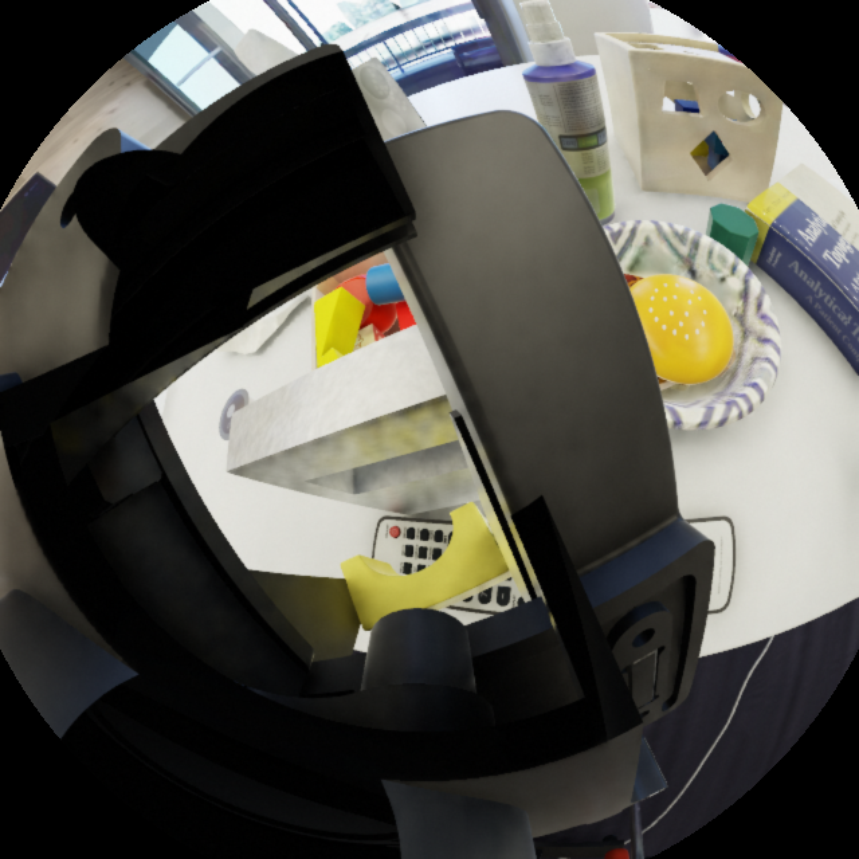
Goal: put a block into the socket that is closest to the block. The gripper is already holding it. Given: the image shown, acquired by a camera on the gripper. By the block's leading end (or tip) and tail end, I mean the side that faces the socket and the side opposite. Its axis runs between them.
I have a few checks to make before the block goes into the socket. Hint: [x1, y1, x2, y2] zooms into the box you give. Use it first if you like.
[270, 400, 560, 690]
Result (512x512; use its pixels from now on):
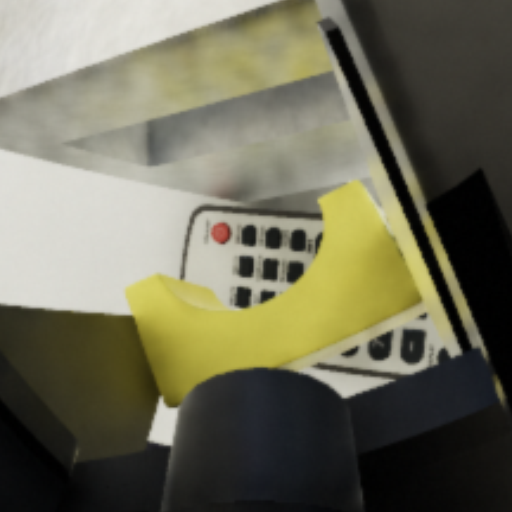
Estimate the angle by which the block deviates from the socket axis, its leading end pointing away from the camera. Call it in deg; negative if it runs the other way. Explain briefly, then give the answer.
If it were straight, the block would be seen about 86° from end-on
It's seen about 73° from end-on
Its tail end leans 86 - 73 = 13° nearer to the camera, so its leading end points further from the camera
Final answer: 13
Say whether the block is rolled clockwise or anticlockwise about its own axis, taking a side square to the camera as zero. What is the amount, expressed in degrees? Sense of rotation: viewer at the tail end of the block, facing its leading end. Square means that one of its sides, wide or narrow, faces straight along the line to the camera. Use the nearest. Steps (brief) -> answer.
Across its leading end, its midline runs from (154, 294) to (369, 192)
Square to the camera, that would run from (141, 289) to (371, 202)
So it's rolled about 15° anticlockwise
Final answer: 15° anticlockwise
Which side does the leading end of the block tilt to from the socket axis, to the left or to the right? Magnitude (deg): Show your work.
Leading end at (257, 248)
20 mm back along its center line: (288, 325)
If it were straight, that would be at (267, 331)
The difference has a component of 20.8 px to the right
At about 4.41 px/mm, that's 20.8 / 4.41 = 4.7 mm
Its tail end leans asin(4.7 / 20) = 14° that way, so its leading end points to the left
Final answer: 14° left
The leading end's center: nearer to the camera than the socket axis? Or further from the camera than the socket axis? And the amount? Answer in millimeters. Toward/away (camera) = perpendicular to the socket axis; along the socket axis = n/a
24.1 mm further
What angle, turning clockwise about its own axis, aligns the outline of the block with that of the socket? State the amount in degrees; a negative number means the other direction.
-8
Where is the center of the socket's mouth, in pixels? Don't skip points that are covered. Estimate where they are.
(221, 129)
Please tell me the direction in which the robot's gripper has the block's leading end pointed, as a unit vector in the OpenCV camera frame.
[-0.36, -0.75, 0.56]
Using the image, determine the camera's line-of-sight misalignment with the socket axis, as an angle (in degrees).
74
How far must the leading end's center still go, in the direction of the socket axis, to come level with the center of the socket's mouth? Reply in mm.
23.1 mm
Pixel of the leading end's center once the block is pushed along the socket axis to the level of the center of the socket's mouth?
(246, 154)
